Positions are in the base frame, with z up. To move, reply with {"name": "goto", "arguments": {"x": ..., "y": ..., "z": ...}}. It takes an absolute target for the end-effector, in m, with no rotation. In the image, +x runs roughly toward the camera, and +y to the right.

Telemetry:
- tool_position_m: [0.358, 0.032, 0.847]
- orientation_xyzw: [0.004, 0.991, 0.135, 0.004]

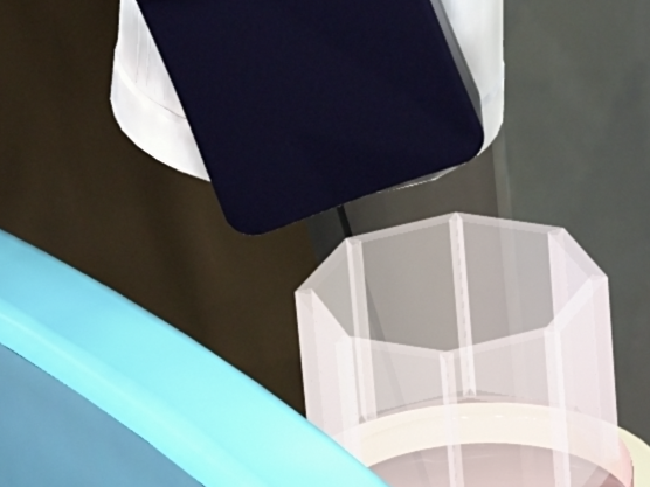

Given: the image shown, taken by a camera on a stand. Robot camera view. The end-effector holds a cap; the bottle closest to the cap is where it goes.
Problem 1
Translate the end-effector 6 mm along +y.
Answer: {"name": "goto", "arguments": {"x": 0.358, "y": 0.038, "z": 0.847}}
